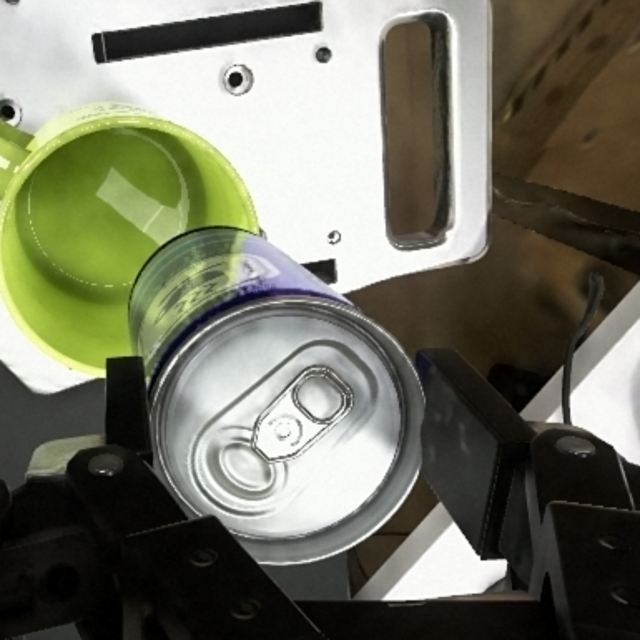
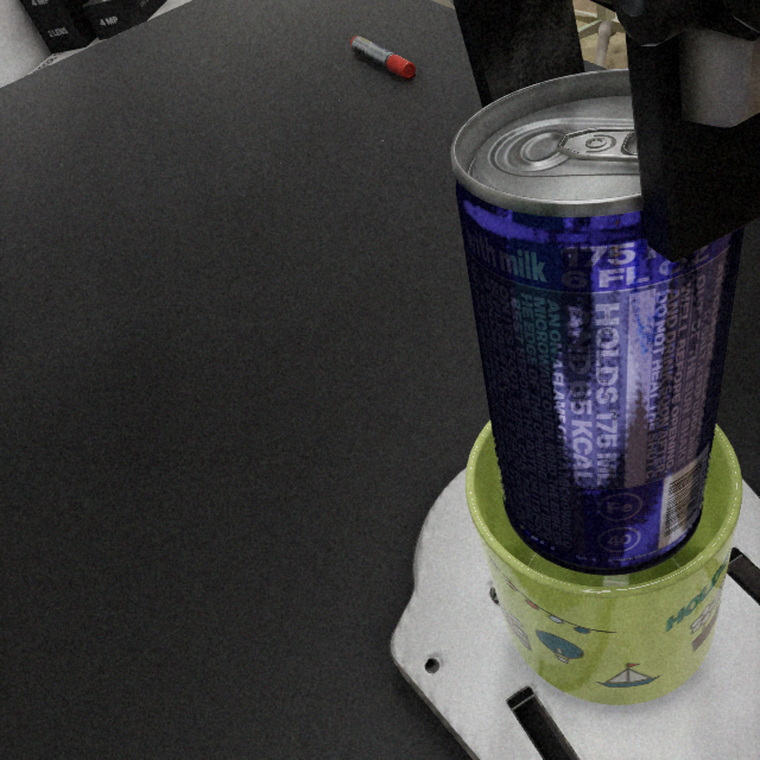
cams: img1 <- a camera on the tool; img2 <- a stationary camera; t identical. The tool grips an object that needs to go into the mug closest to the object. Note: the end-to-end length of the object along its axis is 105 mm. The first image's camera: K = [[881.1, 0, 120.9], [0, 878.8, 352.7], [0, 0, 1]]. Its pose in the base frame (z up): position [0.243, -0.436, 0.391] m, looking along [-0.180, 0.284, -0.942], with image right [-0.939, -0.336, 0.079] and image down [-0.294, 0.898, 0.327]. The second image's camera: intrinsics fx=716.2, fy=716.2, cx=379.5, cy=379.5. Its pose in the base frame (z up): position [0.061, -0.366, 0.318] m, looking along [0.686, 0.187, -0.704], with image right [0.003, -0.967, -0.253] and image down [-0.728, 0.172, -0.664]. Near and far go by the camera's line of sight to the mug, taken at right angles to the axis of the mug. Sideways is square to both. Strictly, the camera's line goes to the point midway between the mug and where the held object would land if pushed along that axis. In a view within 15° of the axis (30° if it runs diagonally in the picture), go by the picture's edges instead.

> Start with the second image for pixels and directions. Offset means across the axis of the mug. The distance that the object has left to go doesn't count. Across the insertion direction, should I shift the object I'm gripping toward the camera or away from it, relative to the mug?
I should shift it away from the camera.
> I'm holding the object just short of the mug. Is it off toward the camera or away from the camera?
It's off toward the camera.
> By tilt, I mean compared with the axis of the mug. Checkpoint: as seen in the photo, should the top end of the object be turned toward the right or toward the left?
left
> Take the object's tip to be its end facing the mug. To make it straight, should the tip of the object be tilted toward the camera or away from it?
The tip should be tilted 5° away from the camera.
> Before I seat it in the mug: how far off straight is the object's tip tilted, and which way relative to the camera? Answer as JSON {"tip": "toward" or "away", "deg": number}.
{"tip": "toward", "deg": 5}
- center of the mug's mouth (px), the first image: (128, 254)
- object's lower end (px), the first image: (215, 313)
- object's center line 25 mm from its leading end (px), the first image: (227, 333)
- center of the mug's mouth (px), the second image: (595, 471)
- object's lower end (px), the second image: (598, 492)
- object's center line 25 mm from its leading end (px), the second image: (598, 430)
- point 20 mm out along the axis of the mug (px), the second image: (593, 433)
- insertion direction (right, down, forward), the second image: [0.25, 0.66, 0.70]
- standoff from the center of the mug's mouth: 0.0275 m
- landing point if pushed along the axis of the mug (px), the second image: (602, 543)
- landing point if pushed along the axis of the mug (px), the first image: (200, 289)
